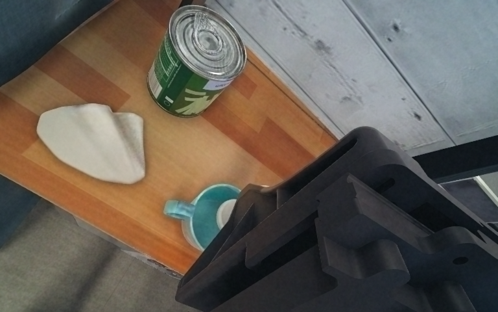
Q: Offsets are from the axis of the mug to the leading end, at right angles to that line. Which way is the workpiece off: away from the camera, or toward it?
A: away
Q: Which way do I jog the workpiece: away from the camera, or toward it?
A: toward
